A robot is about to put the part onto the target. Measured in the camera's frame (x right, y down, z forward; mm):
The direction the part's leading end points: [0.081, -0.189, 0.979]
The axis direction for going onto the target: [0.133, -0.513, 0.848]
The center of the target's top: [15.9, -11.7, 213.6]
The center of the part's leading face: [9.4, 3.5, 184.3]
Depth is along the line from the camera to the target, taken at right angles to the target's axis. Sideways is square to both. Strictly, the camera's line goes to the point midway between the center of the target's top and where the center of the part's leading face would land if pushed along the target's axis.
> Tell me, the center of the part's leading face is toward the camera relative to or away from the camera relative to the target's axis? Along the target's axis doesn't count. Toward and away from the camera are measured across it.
Toward
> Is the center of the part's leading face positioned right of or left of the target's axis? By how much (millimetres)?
Left, 2.2 mm
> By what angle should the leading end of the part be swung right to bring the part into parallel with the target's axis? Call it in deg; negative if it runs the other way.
0
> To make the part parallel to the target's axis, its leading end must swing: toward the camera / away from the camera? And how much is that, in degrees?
Toward, 20°
